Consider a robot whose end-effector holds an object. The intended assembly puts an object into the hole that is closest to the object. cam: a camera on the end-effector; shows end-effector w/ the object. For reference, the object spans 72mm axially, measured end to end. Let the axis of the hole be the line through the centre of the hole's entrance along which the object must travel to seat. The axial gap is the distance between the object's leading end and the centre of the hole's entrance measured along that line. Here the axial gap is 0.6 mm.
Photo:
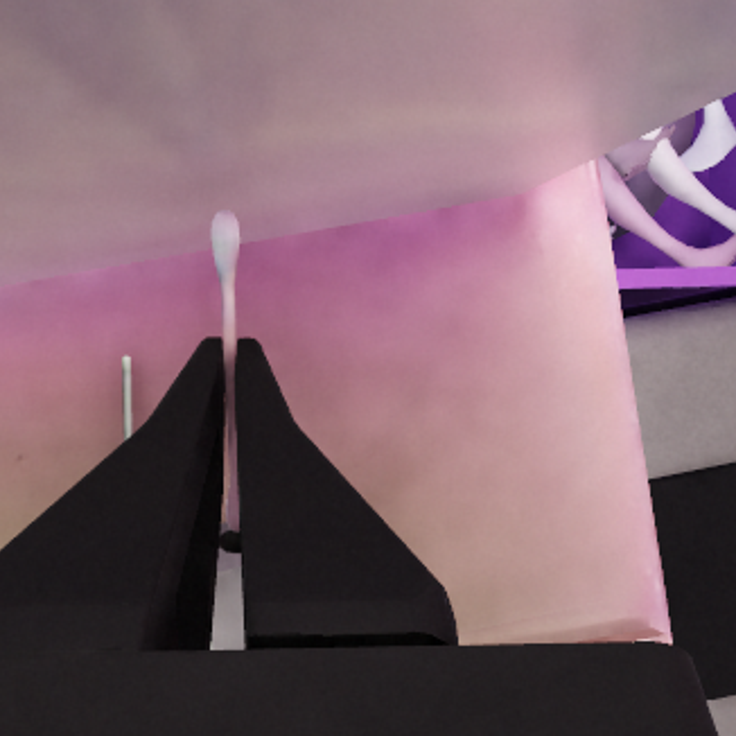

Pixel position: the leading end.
(237, 528)
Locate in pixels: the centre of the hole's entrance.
(237, 541)
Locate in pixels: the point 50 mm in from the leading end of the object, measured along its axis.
(229, 331)
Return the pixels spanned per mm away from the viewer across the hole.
3.3
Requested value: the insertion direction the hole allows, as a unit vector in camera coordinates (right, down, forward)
[-0.03, 0.89, 0.46]
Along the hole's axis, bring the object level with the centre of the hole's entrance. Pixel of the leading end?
(237, 530)
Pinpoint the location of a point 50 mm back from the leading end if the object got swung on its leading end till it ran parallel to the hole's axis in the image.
(231, 288)
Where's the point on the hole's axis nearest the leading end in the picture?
(237, 538)
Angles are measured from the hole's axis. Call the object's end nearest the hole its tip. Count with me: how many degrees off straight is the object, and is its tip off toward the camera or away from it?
15.2 degrees, away from the camera.
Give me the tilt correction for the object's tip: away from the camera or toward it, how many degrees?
Toward the camera, 15.2°
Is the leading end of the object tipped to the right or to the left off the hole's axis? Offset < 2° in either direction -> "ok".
ok
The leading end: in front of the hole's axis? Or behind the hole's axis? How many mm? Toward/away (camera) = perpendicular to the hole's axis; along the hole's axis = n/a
Behind, 3.1 mm
